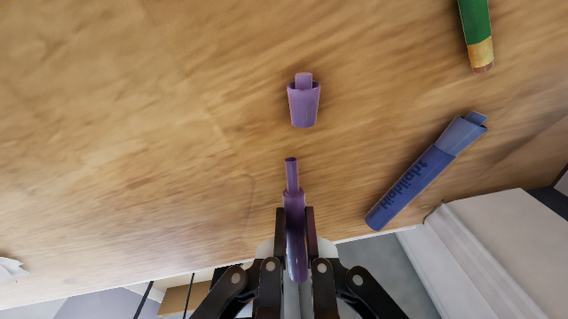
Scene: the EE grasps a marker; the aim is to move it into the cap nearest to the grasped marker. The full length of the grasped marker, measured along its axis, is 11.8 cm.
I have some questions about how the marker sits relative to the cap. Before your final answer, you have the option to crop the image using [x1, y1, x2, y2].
[220, 90, 330, 200]
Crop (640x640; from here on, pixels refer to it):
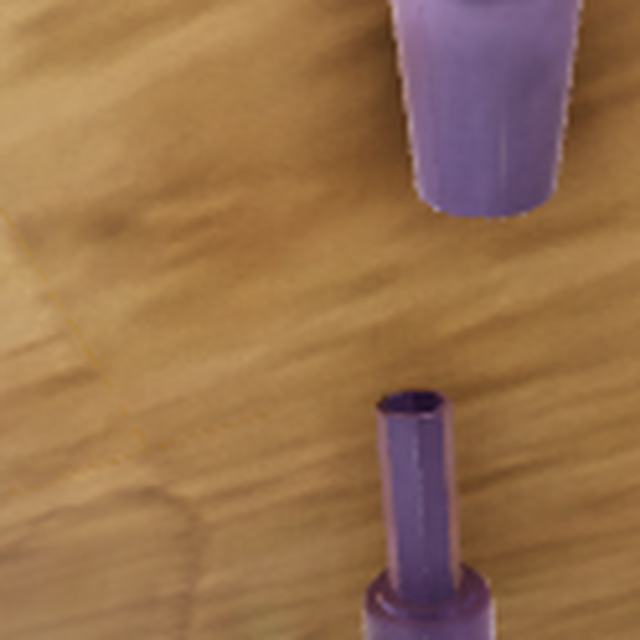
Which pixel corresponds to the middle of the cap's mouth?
(486, 186)
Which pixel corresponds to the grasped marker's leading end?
(413, 403)
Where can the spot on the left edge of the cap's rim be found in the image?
(423, 188)
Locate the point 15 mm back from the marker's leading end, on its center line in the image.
(421, 513)
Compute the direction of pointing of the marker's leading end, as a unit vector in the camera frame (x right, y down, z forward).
[-0.08, -0.91, -0.41]
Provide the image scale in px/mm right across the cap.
9.4
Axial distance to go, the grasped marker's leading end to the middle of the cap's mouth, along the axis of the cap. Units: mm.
24.8 mm
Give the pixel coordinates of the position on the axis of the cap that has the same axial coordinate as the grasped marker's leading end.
(486, 373)
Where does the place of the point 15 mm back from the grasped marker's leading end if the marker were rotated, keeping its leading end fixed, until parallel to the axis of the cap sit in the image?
(418, 497)
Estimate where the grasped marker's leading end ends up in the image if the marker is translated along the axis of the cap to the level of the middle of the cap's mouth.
(403, 214)
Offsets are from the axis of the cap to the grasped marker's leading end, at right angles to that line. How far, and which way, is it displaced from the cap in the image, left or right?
8.8 mm left
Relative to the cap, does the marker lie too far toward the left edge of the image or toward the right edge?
It lies too far toward the left edge.
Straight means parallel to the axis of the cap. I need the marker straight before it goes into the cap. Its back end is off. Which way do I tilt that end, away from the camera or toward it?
Away from the camera.
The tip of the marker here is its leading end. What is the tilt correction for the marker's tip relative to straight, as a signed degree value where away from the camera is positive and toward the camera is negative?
-13°
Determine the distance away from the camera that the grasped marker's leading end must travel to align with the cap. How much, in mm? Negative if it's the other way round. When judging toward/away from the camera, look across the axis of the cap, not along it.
5.5
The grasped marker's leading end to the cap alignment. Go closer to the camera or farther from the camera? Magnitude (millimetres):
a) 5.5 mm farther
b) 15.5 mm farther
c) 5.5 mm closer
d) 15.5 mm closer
a
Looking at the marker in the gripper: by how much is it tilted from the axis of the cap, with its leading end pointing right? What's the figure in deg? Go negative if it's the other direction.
-1
